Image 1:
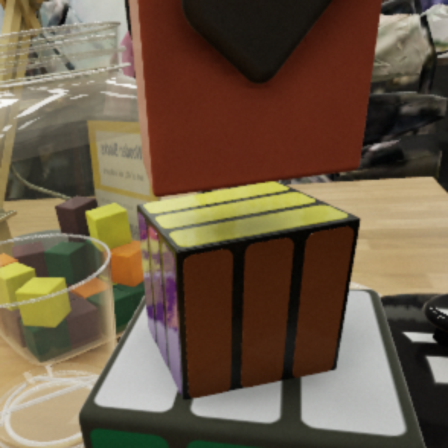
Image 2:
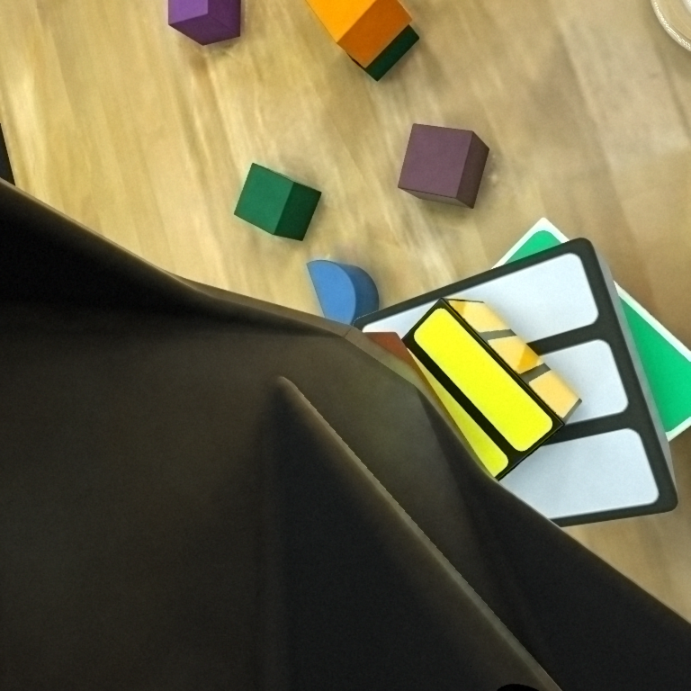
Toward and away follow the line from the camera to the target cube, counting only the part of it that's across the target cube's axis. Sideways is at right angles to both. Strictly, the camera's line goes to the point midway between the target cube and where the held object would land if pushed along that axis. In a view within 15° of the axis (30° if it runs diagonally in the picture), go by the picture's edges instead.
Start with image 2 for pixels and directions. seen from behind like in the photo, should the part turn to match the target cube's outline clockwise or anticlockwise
anticlockwise

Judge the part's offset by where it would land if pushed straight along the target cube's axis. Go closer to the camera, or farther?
Closer.
